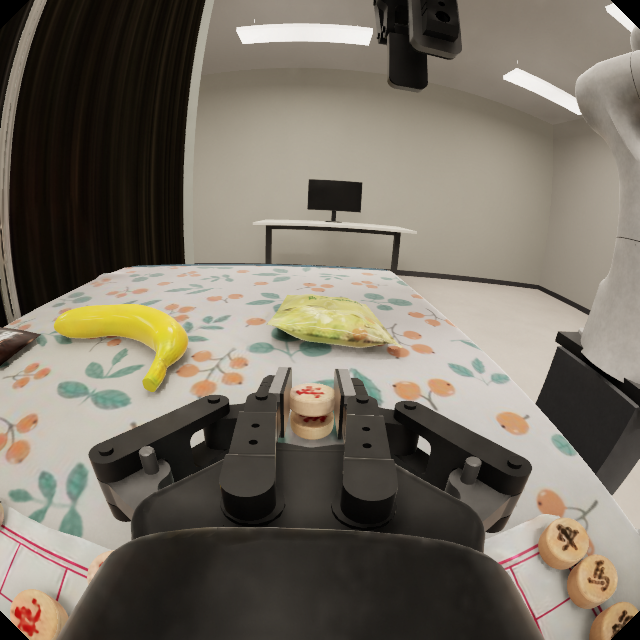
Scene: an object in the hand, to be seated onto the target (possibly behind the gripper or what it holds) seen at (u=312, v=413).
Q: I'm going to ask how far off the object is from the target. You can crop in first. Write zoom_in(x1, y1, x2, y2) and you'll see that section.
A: zoom_in(260, 370, 360, 470)
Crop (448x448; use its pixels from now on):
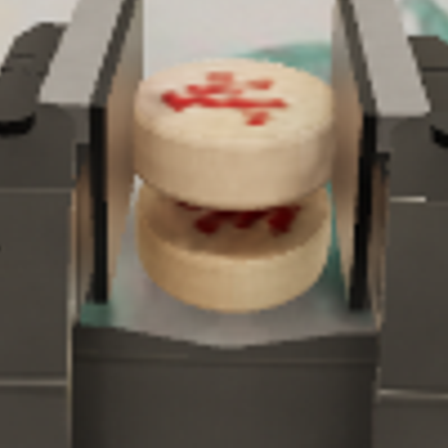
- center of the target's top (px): (234, 197)
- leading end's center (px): (233, 166)
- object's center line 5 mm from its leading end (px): (234, 128)
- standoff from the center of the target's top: 8.8 mm
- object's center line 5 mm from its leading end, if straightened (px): (235, 133)
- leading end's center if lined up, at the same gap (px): (236, 141)
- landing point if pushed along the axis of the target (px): (231, 222)
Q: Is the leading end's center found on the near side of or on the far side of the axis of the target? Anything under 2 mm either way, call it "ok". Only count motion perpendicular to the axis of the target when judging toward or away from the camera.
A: near side
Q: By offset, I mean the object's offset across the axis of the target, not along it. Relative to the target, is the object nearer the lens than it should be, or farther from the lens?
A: Nearer
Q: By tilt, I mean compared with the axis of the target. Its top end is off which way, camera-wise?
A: Away from the camera.
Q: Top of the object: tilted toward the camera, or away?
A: Away
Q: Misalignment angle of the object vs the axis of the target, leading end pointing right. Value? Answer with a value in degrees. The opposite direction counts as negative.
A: 0.9
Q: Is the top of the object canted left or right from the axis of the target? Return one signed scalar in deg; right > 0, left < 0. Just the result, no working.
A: -0.9
